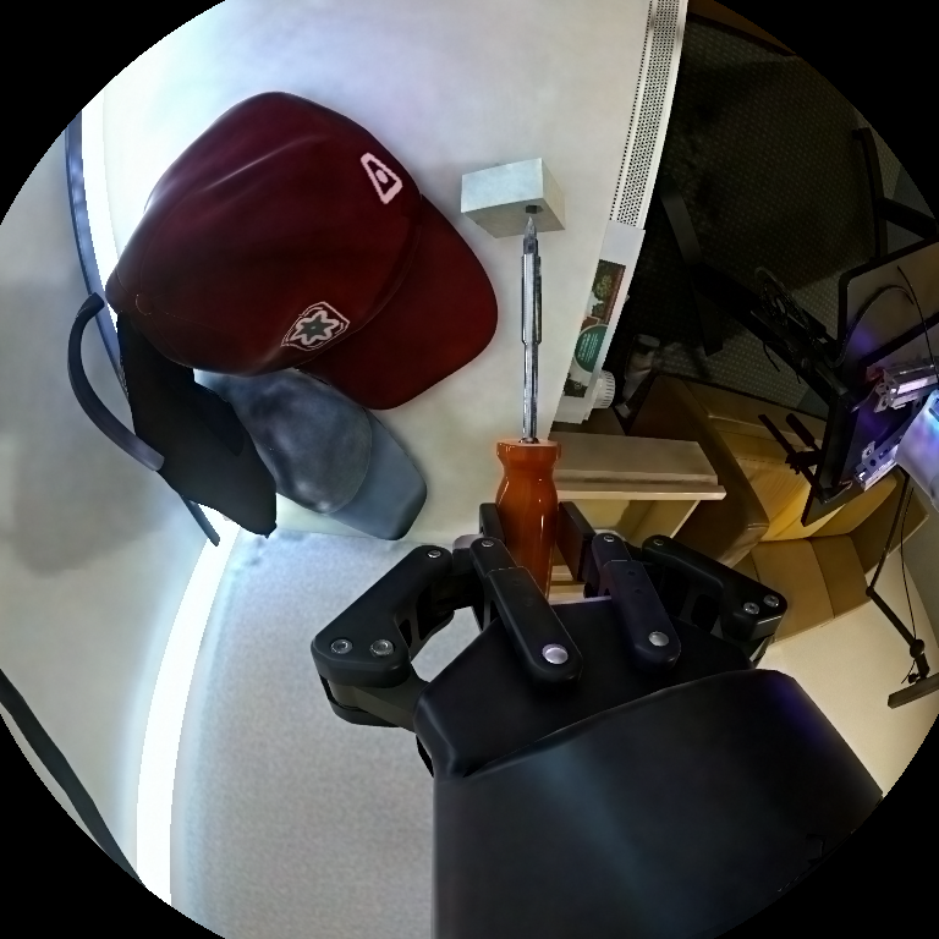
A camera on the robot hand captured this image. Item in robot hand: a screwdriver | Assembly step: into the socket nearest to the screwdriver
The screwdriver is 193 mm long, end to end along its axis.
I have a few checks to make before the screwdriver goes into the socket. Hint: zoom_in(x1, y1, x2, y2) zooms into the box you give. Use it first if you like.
zoom_in(480, 150, 610, 280)
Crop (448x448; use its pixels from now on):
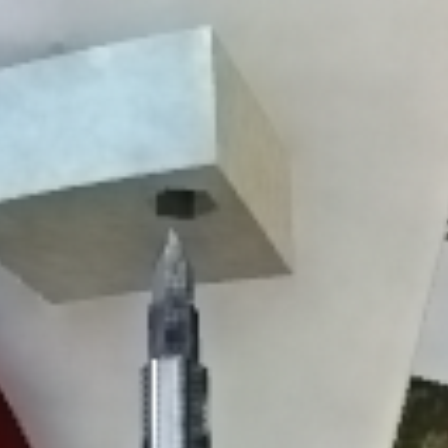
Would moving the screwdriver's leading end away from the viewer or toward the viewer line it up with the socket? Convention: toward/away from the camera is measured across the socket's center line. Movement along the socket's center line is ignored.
away
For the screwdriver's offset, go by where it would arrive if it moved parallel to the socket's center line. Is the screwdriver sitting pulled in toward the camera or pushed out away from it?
Pulled in toward the camera, 2.1 mm.
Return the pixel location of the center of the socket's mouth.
(181, 204)
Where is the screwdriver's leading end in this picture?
(170, 232)
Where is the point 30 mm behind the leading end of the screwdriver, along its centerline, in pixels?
(175, 427)
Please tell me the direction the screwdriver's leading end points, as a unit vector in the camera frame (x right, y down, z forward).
[0.01, -0.98, -0.21]
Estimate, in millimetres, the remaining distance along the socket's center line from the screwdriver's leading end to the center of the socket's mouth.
5.8 mm
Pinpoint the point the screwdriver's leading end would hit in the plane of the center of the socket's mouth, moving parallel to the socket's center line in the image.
(170, 197)
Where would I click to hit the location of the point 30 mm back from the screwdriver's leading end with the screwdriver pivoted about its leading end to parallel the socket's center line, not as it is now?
(173, 427)
